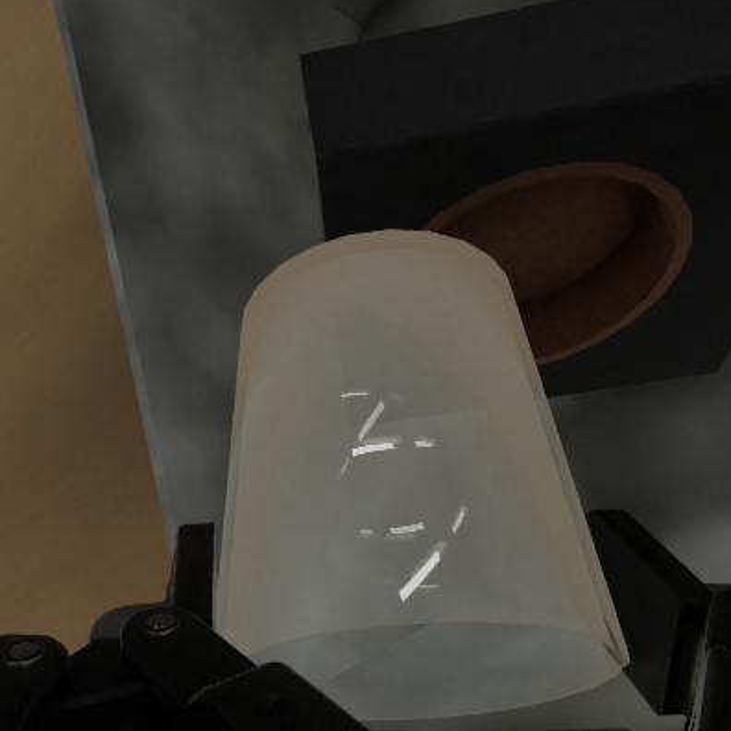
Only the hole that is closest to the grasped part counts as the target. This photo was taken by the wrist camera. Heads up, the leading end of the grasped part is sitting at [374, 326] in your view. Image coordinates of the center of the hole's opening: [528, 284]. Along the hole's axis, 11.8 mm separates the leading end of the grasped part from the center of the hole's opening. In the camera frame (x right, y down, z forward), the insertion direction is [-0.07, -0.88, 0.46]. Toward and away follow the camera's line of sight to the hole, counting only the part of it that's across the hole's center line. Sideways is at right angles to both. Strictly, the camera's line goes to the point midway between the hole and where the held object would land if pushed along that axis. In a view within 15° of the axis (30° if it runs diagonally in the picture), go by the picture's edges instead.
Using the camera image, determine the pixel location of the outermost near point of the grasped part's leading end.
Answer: [339, 236]

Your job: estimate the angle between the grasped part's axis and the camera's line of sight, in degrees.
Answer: 53.1°

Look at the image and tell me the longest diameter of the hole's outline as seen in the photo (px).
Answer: 299 px

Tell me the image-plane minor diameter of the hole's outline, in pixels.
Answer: 170 px

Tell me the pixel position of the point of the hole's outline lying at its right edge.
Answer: [676, 242]

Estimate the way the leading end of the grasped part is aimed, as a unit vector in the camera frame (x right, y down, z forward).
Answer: [-0.01, -0.90, 0.44]

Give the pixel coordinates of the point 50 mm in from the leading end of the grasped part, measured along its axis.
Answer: [395, 529]

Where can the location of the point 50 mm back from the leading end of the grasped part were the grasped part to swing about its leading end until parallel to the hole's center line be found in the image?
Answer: [410, 526]

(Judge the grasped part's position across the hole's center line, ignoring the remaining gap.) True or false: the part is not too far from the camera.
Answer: True

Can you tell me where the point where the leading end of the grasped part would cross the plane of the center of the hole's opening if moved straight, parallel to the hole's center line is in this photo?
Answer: [367, 285]

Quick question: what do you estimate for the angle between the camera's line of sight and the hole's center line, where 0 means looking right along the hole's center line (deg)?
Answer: 52.6°

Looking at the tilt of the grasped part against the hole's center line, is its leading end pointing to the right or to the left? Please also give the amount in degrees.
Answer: Right, 3.5°

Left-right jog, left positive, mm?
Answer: -35.1 mm
